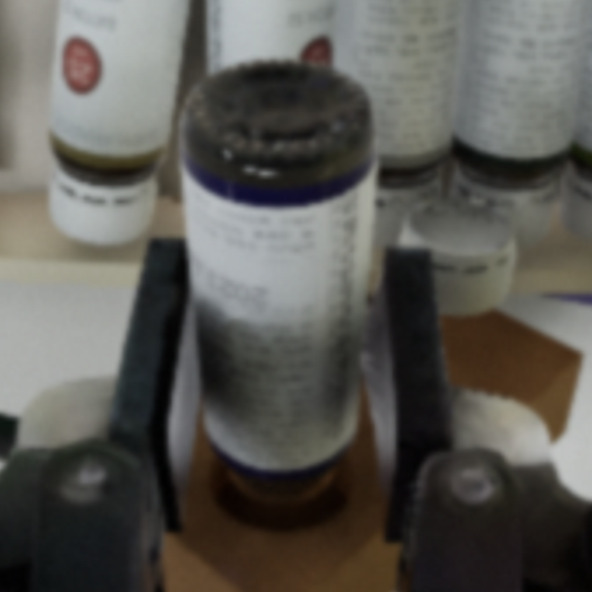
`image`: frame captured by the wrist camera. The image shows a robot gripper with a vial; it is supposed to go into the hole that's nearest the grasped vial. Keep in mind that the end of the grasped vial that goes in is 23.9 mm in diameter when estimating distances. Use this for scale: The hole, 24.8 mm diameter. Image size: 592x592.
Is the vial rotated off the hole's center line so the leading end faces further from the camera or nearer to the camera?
further
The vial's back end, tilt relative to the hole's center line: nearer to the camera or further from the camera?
nearer
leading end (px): (281, 460)
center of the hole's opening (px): (281, 476)
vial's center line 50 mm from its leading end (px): (279, 232)
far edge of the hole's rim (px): (281, 427)
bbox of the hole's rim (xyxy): [208, 427, 354, 532]
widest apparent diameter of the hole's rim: 146 px
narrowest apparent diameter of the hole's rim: 104 px
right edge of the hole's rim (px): (354, 477)
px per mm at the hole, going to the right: 5.9
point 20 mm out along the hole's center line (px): (282, 390)
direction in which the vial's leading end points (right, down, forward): [-0.02, 0.82, 0.57]
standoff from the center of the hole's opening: 0.5 cm
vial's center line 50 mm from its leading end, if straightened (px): (283, 203)
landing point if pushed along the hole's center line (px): (281, 479)
